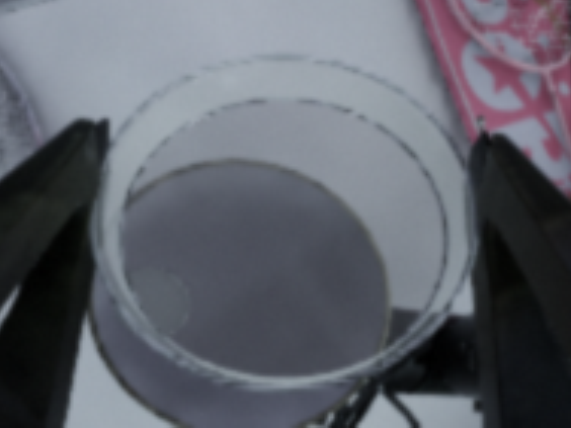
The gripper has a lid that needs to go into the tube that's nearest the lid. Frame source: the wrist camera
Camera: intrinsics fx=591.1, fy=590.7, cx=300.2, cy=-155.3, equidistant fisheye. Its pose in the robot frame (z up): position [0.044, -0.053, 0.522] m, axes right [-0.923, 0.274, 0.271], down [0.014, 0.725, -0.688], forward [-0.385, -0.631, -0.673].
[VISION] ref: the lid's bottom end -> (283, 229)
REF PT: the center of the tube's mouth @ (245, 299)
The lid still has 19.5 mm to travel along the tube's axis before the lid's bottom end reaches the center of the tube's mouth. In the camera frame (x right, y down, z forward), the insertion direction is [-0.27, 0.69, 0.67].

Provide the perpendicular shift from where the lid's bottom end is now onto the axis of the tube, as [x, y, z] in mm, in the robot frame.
[6.8, 12.0, 0.0]
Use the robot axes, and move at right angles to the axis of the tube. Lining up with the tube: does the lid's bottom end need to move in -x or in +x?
+x
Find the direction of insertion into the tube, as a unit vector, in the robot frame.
[0.00, 0.00, -1.00]
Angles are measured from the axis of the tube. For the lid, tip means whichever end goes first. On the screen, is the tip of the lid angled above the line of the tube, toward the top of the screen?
No
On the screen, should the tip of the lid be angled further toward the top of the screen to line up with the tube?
Yes
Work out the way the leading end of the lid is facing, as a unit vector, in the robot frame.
[-0.17, 0.27, -0.95]
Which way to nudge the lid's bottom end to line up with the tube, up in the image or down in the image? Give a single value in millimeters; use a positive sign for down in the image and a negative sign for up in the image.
+13.5
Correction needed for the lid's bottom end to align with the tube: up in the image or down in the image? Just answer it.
Down
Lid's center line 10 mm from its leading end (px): (283, 209)
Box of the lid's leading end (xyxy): [119, 98, 447, 385]
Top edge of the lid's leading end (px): (285, 98)
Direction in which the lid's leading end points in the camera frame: [-0.03, 0.85, 0.53]
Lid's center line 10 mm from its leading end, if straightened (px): (298, 221)
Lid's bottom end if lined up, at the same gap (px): (266, 297)
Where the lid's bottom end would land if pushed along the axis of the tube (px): (261, 240)
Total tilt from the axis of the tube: 19°
